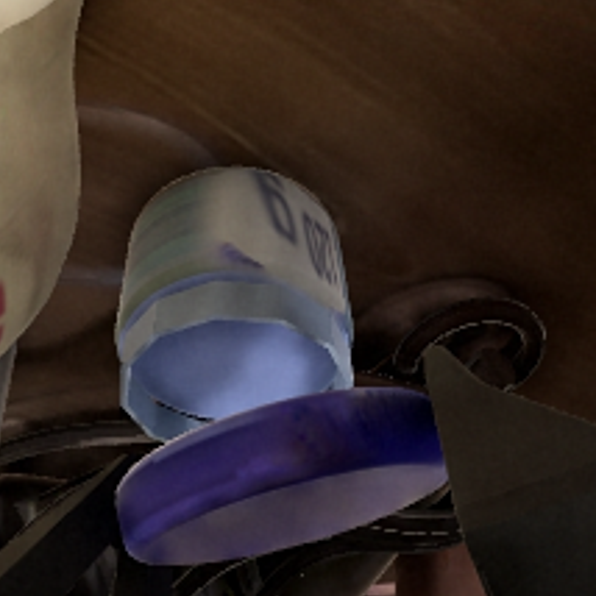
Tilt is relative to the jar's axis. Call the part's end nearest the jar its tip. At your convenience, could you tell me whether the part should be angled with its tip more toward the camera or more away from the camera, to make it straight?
Away
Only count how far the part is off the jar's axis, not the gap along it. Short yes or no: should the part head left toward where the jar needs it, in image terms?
Yes
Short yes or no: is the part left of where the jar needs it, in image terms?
No
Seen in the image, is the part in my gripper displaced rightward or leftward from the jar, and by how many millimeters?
Rightward, 9 mm
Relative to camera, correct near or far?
Far
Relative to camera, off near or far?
Near
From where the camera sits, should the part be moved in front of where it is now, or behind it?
behind
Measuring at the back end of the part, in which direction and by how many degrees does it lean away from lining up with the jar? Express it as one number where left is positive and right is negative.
-13°
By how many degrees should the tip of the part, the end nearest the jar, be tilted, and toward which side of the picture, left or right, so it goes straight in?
13° to the right
